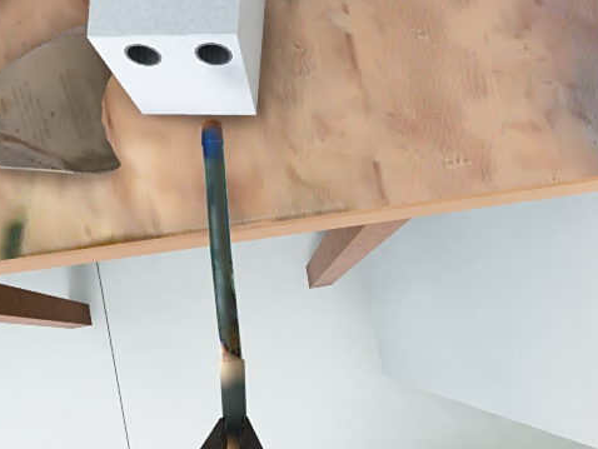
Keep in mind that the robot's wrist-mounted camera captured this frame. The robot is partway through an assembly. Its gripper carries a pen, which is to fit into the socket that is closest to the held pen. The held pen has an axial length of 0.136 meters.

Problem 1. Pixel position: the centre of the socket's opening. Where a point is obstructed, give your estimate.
(213, 54)
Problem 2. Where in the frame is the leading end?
(211, 121)
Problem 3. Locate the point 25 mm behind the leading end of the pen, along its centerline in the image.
(216, 186)
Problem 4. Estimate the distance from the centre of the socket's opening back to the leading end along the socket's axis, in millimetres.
21.4
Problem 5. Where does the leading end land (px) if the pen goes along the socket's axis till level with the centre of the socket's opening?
(215, 65)
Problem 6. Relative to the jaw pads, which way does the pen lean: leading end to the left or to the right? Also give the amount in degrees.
1° left
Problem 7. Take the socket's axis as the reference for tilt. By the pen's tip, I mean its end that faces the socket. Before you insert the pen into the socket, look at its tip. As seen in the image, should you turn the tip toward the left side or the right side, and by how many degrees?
The right side, 9 degrees
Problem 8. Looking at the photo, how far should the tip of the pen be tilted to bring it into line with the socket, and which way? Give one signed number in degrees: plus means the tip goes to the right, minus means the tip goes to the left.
9°
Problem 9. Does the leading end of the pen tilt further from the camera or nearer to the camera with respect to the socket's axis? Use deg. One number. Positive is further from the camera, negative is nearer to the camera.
2
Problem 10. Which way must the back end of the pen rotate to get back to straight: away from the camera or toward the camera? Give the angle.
Away from the camera, 2°
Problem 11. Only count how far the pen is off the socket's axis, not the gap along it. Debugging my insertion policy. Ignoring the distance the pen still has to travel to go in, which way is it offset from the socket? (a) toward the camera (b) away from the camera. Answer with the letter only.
b
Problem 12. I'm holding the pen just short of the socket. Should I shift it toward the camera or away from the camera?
I should shift it toward the camera.
